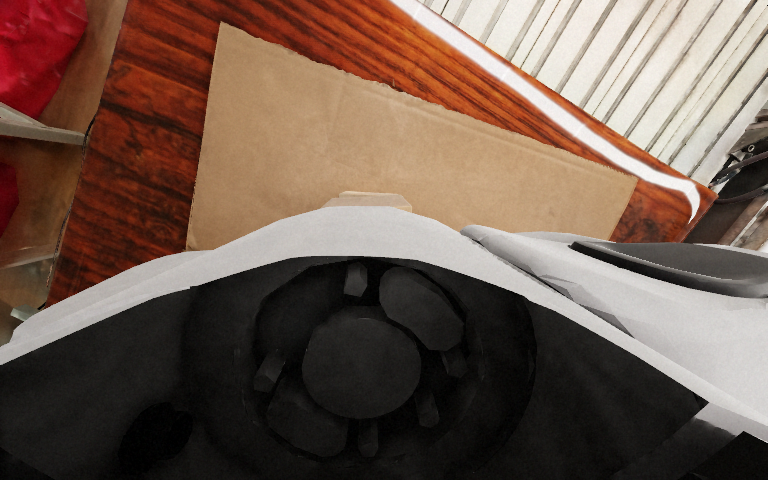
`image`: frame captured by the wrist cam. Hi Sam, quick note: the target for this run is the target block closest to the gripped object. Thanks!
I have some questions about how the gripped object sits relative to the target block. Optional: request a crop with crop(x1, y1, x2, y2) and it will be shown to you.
crop(320, 160, 440, 280)
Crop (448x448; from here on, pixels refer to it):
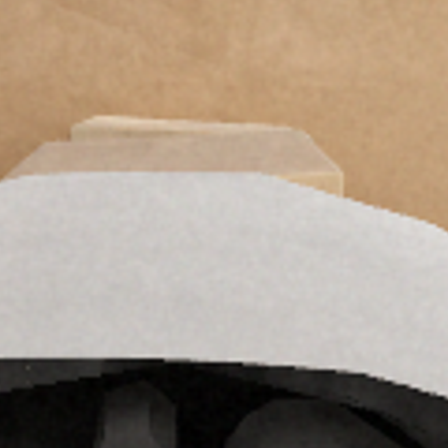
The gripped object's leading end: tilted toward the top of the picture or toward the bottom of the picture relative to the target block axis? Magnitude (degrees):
up, 4°
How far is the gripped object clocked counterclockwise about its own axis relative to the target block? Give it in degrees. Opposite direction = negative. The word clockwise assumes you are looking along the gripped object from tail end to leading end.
6
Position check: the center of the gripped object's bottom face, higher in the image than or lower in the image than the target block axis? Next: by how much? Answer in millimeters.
lower, 1 mm
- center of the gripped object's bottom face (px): (181, 266)
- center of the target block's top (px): (186, 254)
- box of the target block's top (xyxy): [63, 124, 314, 374]
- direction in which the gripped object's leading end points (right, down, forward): [-0.05, -0.30, 0.95]
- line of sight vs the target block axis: 10°
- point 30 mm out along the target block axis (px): (184, 279)
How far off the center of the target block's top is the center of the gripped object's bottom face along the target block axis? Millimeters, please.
Unclear when looking along the axis: about 0 to 15 mm. A side view would help.
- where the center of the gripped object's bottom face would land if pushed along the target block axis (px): (182, 258)
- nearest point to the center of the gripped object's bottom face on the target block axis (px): (185, 261)
